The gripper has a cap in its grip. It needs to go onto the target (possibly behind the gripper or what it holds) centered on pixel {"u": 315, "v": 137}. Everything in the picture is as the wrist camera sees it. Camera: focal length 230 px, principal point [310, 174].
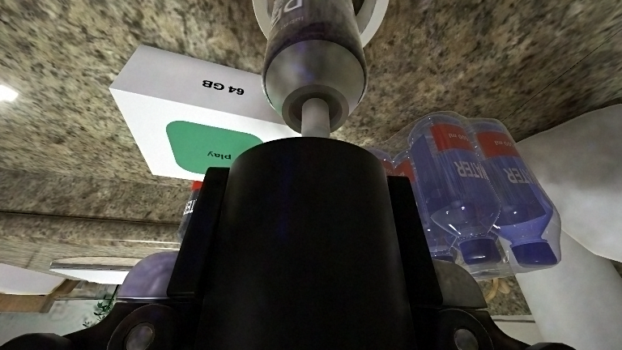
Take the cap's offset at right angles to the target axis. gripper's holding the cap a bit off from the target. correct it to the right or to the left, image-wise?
to the right

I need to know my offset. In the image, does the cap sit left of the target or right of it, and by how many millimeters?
Left of it, 3 mm

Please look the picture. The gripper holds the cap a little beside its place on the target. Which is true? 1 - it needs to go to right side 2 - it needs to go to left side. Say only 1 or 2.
1

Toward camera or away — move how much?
4 mm away from the camera.

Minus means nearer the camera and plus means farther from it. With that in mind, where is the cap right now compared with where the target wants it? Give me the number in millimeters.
-4 mm

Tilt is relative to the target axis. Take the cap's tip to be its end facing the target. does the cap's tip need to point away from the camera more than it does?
yes

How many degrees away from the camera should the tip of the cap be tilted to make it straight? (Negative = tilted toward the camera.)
3°

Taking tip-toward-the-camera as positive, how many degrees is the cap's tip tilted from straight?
3 degrees
